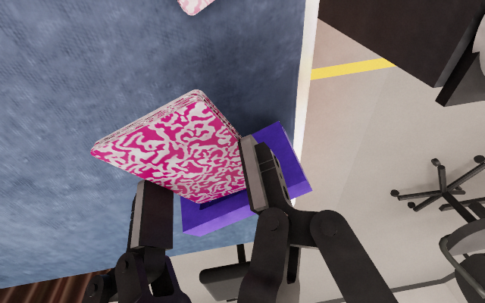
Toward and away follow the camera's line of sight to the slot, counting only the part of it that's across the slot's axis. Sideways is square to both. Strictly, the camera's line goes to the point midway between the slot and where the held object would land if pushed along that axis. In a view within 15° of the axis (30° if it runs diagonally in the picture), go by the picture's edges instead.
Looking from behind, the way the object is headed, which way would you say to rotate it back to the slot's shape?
Counterclockwise.
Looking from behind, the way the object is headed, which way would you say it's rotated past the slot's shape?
Clockwise.
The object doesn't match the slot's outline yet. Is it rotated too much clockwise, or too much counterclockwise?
It's rotated too much clockwise.
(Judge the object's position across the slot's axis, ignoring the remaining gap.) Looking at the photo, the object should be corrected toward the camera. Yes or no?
No
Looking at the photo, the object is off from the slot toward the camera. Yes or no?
Yes
